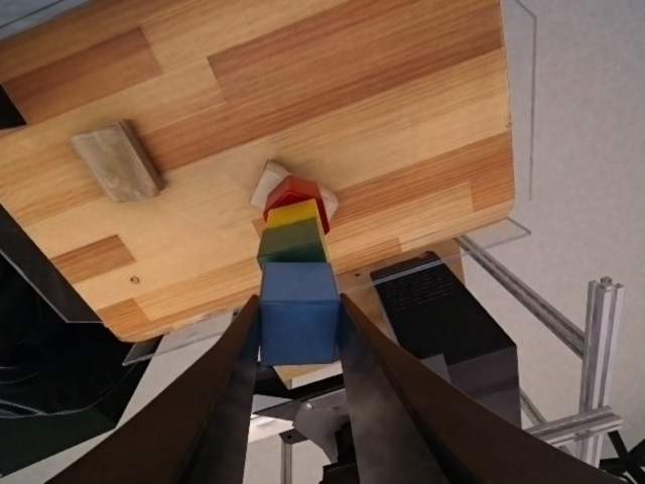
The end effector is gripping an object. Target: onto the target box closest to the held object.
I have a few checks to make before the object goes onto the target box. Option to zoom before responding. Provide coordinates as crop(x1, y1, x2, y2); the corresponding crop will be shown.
crop(240, 220, 380, 360)
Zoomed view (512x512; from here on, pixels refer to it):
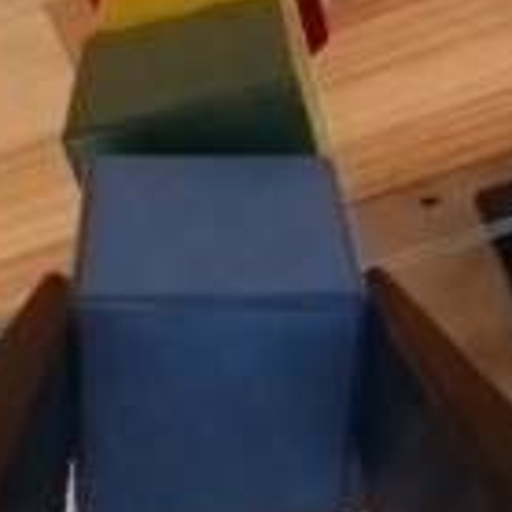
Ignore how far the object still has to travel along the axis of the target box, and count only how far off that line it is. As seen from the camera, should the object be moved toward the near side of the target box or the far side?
near
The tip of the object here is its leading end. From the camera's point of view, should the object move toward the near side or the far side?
Toward the near side.
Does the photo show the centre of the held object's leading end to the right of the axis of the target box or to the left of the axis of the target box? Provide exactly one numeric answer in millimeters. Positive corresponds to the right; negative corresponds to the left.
-0.2
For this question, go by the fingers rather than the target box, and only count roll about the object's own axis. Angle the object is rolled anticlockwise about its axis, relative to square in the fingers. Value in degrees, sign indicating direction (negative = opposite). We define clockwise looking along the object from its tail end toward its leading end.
-1
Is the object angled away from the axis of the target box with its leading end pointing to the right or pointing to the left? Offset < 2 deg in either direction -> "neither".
neither
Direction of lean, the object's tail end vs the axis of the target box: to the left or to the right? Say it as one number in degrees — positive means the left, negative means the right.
-1
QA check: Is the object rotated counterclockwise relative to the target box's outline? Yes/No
No
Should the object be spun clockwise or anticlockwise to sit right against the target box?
anticlockwise
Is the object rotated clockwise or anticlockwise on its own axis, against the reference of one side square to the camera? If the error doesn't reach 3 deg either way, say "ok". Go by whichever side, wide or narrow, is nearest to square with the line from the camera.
clockwise
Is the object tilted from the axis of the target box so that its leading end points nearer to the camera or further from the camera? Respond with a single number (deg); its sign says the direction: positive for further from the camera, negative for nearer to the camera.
-1
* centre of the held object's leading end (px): (208, 261)
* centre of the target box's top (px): (209, 208)
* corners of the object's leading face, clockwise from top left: (85, 151), (335, 152), (317, 358), (91, 363)
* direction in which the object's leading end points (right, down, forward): [-0.10, -0.45, 0.89]
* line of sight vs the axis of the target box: 32 deg
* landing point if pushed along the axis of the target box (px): (208, 243)
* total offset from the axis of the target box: 5.2 mm
